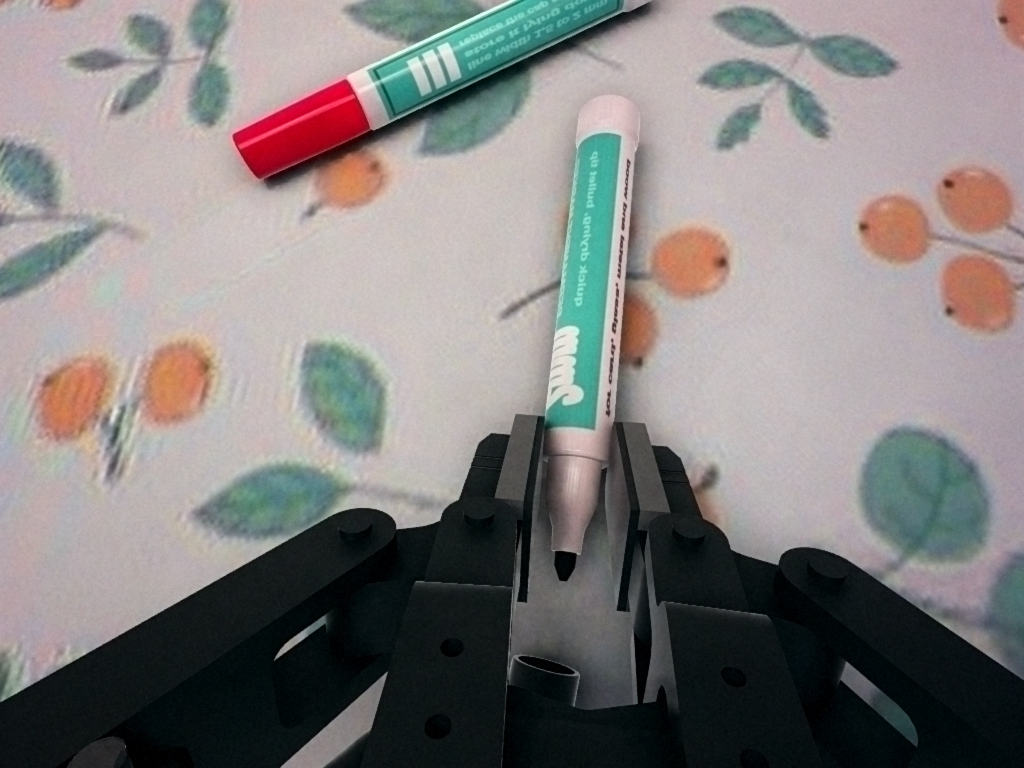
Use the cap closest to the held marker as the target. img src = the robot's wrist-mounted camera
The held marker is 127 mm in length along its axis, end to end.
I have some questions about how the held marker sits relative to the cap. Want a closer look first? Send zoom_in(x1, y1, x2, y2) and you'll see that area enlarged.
zoom_in(400, 340, 780, 720)
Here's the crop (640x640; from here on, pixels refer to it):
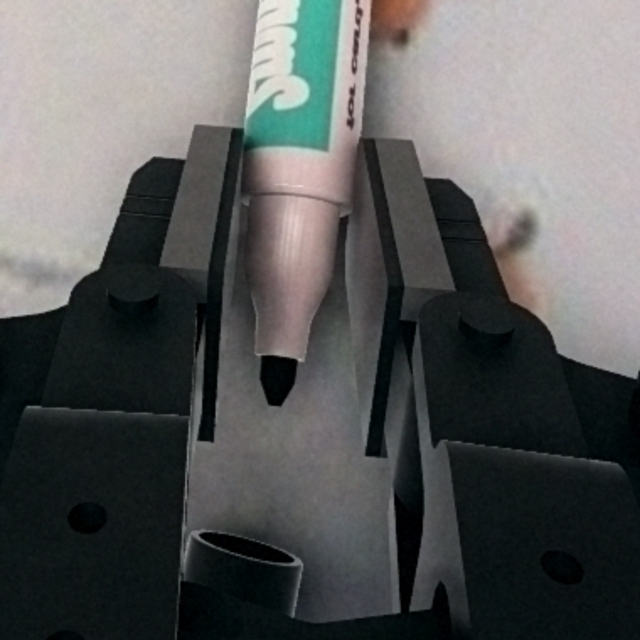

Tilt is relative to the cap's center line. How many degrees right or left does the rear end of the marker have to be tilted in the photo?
6° right.

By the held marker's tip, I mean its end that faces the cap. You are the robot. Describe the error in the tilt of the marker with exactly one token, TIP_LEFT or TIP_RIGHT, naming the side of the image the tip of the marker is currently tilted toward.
TIP_RIGHT

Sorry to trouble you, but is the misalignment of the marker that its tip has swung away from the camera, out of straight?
No

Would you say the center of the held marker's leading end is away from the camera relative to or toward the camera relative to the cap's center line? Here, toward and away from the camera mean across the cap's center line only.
Toward

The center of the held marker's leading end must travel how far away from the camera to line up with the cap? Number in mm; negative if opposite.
9

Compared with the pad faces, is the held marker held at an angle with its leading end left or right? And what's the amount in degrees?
Left, 2°

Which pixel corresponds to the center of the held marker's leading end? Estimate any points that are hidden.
[274, 406]

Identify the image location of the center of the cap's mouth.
[246, 547]

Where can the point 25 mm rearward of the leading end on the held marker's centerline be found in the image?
[293, 213]

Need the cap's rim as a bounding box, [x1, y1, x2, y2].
[198, 532, 294, 563]

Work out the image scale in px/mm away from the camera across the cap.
1.3

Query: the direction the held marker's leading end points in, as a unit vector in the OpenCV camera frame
[-0.13, 0.93, -0.33]

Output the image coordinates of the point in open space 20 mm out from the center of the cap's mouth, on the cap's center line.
[277, 391]

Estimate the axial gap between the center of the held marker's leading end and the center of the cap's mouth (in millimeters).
18 mm

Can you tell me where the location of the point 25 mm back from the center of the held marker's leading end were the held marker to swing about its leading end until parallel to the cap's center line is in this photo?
[312, 214]

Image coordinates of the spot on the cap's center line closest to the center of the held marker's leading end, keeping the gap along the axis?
[275, 403]

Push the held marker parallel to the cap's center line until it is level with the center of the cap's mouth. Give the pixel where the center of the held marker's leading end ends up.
[243, 560]
